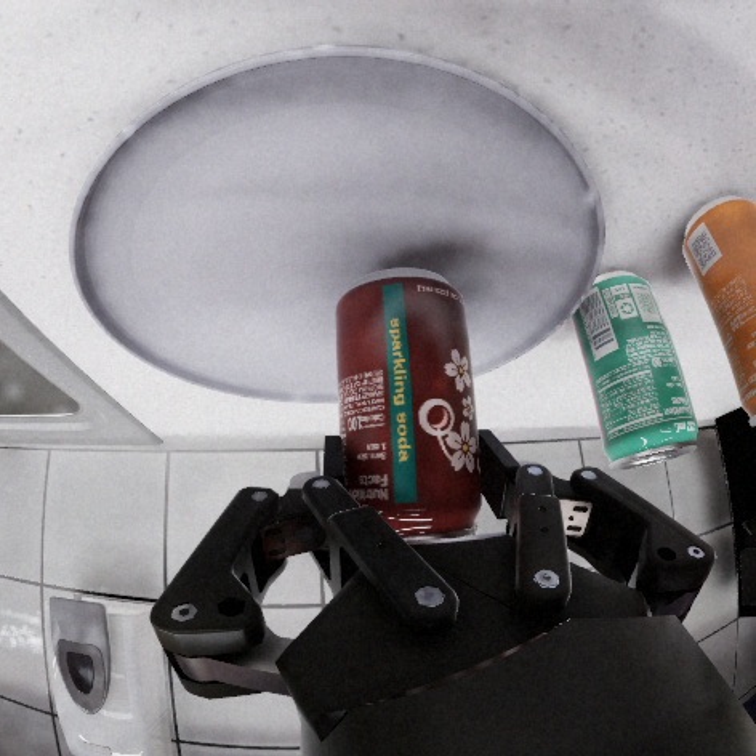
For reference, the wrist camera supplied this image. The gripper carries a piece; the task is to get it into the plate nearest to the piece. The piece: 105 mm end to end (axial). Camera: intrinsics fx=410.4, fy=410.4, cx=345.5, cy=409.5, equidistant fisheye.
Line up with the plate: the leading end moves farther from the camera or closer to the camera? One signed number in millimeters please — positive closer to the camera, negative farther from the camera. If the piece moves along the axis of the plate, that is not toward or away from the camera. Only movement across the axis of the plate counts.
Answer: -20.4

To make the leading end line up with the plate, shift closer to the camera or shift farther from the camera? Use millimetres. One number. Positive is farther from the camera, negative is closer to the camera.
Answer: +20.4

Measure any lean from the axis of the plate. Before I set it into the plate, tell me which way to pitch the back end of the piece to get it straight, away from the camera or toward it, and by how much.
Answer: Toward the camera by 10°

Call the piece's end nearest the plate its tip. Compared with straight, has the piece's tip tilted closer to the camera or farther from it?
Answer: Closer to the camera.

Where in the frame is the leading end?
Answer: x=398, y=291

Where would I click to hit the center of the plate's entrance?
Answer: x=340, y=311

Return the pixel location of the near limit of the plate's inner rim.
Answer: x=288, y=61

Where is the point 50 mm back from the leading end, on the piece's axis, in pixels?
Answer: x=406, y=400

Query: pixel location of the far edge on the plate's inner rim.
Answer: x=357, y=400

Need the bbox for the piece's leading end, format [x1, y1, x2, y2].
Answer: [346, 266, 450, 311]

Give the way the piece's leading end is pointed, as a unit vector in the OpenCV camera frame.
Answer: [-0.03, -0.99, 0.16]

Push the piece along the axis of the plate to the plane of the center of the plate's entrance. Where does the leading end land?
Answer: x=397, y=282

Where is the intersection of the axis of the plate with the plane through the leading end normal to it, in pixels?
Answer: x=340, y=319
